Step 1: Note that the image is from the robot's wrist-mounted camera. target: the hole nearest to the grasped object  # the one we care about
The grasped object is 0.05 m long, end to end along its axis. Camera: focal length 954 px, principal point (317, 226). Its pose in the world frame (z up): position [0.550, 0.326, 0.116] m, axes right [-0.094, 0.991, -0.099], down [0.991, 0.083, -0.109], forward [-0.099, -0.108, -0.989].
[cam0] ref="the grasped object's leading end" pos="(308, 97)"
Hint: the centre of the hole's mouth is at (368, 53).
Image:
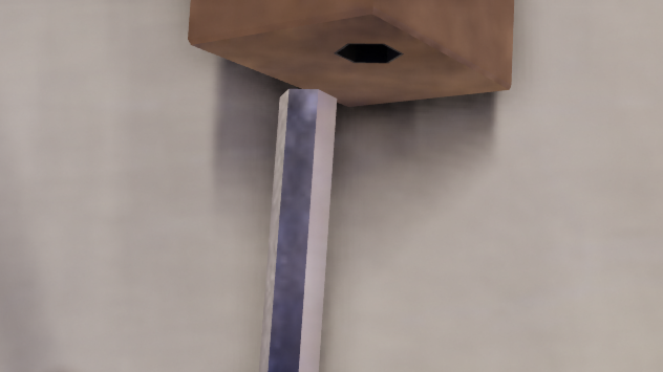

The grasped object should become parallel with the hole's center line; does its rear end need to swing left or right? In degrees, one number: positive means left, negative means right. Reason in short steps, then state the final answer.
Leading end at (308, 97)
20 mm back along its center line: (293, 307)
If it were straight, that would be at (296, 307)
The difference has a component of 2.7 px left
At about 10.8 px/mm, that's 2.7 / 10.8 = 0.2 mm
Its rear end leans asin(0.2 / 20) = 1° that way, so its leading end points right
Final answer: -1
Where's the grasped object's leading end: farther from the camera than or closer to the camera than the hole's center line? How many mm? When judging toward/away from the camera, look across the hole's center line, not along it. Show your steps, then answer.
Leading end at (308, 97), hole at (368, 53)
Gap along the axis ≈ 5.7 mm
Pushed straight in, it lands at (311, 39)
Its miss has a component of 10.9 px closer to the camera
Scale that way ≈ 2.98 px/mm
Offset = 10.9 / 2.98 = 3.7 mm
Final answer: 3.7 mm closer
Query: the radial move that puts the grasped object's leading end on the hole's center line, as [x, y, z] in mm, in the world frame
[-0.2, 5.3, -4.2]
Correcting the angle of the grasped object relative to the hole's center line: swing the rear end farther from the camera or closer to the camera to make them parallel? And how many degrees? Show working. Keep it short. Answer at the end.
If it were straight, the grasped object would be seen about 76° from end-on
It's seen about 73° from end-on
Its rear end leans 76 - 73 = 3° closer to the camera, so its leading end points farther from the camera
Final answer: 3° farther
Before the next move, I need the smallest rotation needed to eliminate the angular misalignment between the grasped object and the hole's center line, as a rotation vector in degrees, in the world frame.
[0, 3, 0]
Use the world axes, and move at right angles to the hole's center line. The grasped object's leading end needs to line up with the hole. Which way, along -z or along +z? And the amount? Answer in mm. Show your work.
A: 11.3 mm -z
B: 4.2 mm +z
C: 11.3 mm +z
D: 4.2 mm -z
Move right ≈ 5.6 mm, along [-0.04, 1.00, -0.09]
Move farther from the camera ≈ 3.7 mm, along [0.00, -0.09, -1.00]
z: 5.6 × -0.09 + 3.7 × -1.0 = -4.2 mm
Final answer: D
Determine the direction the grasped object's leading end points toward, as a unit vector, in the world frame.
[-1.00, -0.03, -0.06]
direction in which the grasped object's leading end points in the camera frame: [0.07, -0.99, 0.16]
